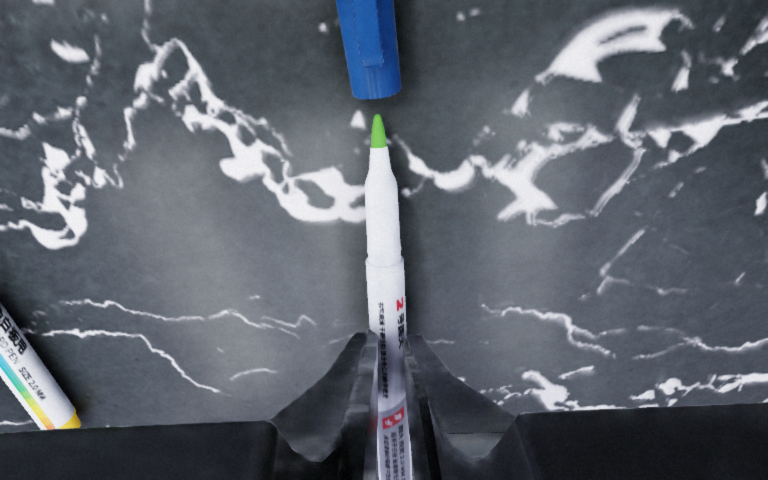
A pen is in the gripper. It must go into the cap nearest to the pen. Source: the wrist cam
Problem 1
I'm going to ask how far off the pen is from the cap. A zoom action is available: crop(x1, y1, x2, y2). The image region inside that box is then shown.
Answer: crop(290, 60, 500, 270)
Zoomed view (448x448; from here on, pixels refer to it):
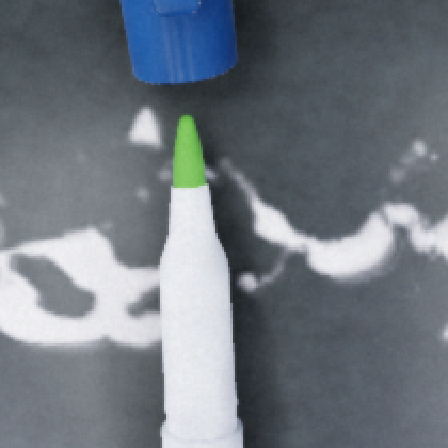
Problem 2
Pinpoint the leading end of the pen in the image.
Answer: x=186, y=114
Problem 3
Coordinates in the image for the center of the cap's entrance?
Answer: x=185, y=67
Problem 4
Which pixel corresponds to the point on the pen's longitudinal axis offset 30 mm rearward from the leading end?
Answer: x=199, y=371
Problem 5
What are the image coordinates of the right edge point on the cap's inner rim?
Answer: x=230, y=60
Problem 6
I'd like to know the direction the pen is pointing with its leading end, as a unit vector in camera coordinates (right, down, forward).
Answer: [-0.05, -0.92, -0.38]
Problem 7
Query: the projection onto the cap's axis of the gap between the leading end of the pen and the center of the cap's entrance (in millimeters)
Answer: 6.2 mm
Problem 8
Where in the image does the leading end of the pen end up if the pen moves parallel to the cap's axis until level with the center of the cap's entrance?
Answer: x=178, y=58
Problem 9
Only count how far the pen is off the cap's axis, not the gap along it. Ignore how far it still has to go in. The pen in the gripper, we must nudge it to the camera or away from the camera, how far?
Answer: To the camera, 3.5 mm.
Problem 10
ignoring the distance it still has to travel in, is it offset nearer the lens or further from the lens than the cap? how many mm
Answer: further from the lens, 3.5 mm
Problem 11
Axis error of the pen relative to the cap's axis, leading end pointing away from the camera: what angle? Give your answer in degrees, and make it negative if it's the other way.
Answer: 10
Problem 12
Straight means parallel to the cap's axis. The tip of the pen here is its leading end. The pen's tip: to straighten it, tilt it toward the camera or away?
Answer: Toward, by 10°.
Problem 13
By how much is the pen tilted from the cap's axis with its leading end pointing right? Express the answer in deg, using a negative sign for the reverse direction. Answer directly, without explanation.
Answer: 5
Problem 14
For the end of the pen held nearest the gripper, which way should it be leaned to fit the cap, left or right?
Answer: right
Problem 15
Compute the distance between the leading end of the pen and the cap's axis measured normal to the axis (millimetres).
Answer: 3.6 mm
